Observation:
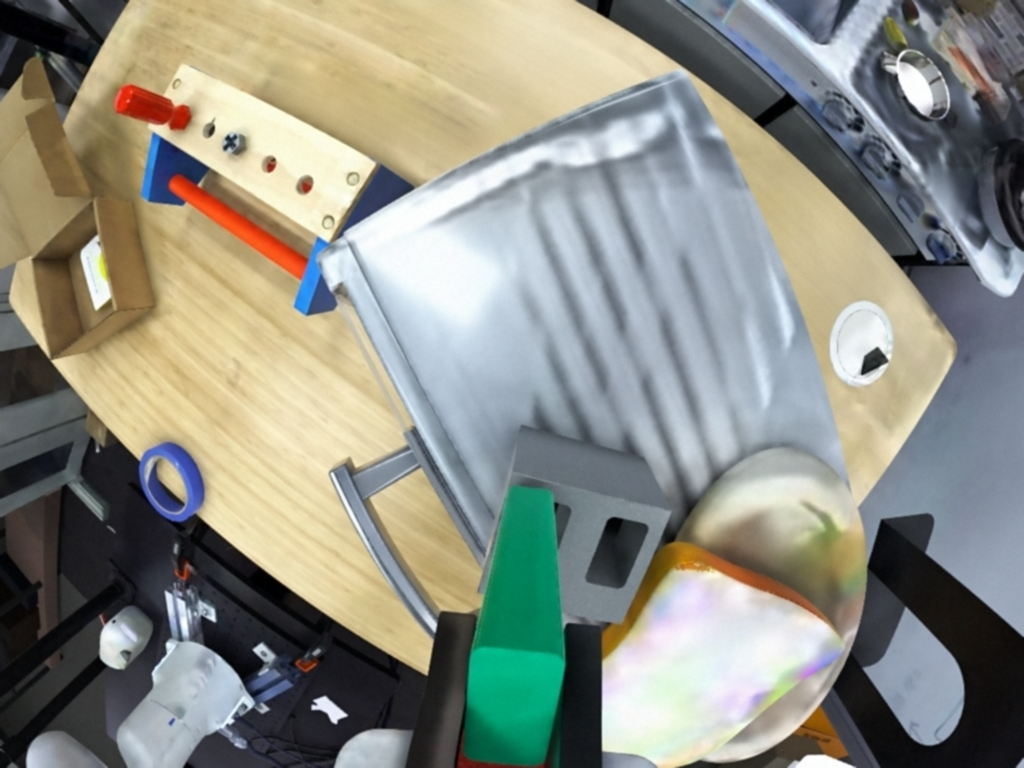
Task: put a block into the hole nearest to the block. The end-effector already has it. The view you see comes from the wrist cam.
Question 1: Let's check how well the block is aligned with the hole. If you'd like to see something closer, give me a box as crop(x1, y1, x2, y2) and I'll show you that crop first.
crop(300, 268, 800, 768)
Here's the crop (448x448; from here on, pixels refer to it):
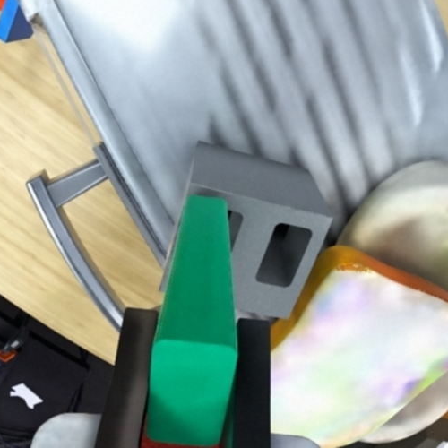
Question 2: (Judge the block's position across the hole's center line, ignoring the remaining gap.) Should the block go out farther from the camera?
Yes
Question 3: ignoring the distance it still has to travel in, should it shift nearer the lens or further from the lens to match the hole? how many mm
further from the lens, 7.9 mm
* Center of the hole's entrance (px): (214, 240)
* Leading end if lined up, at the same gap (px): (214, 251)
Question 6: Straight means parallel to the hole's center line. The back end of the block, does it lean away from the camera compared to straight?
No
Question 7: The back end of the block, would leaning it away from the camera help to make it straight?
Yes
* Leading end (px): (202, 232)
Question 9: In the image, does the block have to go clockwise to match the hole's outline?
Yes.
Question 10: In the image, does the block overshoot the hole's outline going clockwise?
No.
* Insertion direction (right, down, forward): [0.07, -0.20, 0.98]
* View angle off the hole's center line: 30°
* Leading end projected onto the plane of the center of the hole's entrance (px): (203, 222)
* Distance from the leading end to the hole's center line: 9.2 mm
